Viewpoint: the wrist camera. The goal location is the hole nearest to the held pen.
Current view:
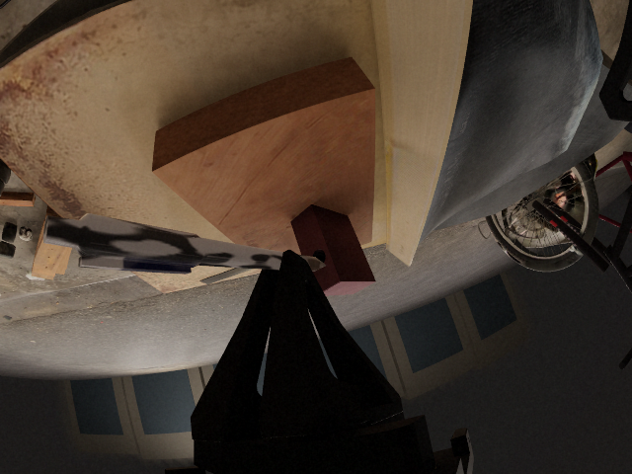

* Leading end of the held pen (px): (325, 265)
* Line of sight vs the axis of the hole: 41°
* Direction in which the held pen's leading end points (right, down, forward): [0.43, 0.13, 0.89]
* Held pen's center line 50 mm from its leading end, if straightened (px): (257, 259)
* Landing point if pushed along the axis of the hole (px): (328, 265)
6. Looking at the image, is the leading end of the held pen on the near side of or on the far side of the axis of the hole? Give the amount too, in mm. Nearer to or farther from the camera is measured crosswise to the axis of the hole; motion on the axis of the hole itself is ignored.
Near side, 7.8 mm
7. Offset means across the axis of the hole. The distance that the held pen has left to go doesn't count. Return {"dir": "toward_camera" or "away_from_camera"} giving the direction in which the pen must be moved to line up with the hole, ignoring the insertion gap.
{"dir": "away_from_camera"}
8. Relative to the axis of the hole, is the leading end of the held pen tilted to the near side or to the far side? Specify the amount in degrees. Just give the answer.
Far side, 15°
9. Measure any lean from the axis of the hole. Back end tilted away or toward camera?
toward
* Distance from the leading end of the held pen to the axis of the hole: 8.8 mm
